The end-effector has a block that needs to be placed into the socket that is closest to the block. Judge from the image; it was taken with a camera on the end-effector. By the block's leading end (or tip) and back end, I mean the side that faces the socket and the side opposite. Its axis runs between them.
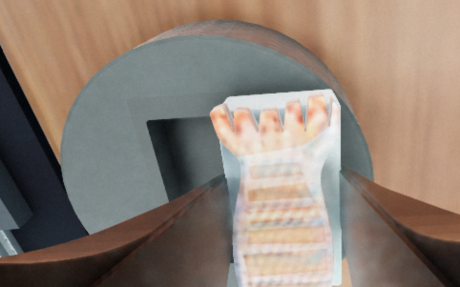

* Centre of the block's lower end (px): [286, 180]
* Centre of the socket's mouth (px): [217, 199]
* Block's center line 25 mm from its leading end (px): [285, 213]
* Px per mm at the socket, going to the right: 2.4
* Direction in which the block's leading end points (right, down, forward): [0.04, -0.42, 0.91]
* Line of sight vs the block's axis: 25.1°
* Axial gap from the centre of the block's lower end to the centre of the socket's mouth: 5.6 mm
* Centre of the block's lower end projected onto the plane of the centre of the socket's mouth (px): [286, 173]
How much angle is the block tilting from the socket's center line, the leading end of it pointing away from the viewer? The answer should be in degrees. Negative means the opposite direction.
5.9
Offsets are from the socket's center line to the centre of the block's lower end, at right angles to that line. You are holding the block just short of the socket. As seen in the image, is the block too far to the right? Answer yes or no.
Yes
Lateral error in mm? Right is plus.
25.4 mm
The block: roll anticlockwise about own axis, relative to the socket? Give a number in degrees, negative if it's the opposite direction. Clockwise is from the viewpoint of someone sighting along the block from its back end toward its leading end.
0.1
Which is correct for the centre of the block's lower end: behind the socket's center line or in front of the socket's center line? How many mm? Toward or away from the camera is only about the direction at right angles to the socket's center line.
In front, 18.1 mm
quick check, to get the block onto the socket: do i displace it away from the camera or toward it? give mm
away from the camera, 18.1 mm
